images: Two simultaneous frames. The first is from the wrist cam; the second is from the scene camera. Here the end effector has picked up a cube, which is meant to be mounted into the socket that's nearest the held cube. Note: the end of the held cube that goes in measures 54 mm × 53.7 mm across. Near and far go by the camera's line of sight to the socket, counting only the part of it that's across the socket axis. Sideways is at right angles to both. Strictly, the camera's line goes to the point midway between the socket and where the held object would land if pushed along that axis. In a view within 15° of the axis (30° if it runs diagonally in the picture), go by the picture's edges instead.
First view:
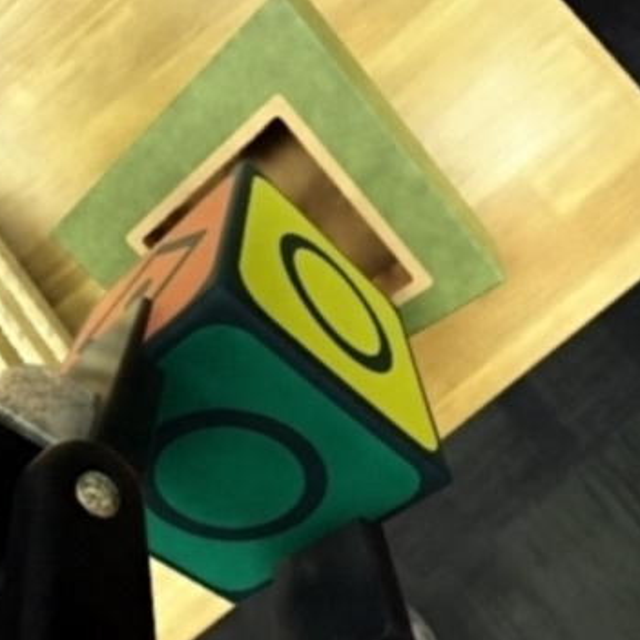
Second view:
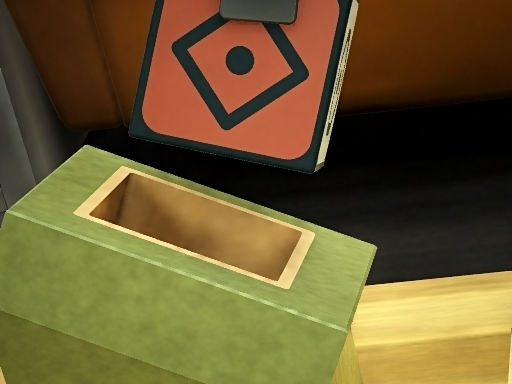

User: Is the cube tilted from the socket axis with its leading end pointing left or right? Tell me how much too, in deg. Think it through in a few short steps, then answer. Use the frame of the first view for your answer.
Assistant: Leading end at [249, 305]
50 mm back along its center line: [232, 460]
If it were straight, that would be at [166, 444]
The difference has a component of 65.1 px right
At about 5.85 px/mm, that's 65.1 / 5.85 = 11.1 mm
Its tail end leans asin(11.1 / 50) = 13° that way, so its leading end points left
Answer: 13° left
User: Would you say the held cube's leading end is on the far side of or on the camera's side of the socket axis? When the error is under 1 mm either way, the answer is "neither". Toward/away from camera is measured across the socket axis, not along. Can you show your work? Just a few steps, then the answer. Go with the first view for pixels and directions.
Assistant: The first view: leading end at [249, 305], socket at [272, 259]
The second view: leading end at [229, 153], socket at [200, 223]
Let g be the gap along the axis, d the offset away from the first view's camera, and s the offset to the right in the first view
s ≈ 1.0 mm
In the first view it looks 12.6 mm out along the axis: 0.47 g + 0.88 d - 0.01 s = 12.6
In the second view it looks 22.2 mm out along the axis: 0.96 g + 0.07 d + 0.28 s = 22.2
Solving: g = 22.7 mm, d = 2.2 mm
Answer: far side
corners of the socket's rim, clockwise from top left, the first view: [140, 240], [277, 113], [415, 280], [268, 374]
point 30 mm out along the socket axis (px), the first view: [240, 311]
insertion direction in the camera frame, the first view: [0.21, -0.45, 0.87]
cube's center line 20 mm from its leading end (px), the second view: [243, 85]
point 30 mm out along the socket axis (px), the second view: [230, 129]
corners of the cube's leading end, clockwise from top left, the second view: [126, 136], [153, 133], [323, 168], [314, 174]
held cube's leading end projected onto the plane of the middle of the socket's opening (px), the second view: [206, 224]
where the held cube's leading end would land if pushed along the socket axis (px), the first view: [272, 267]
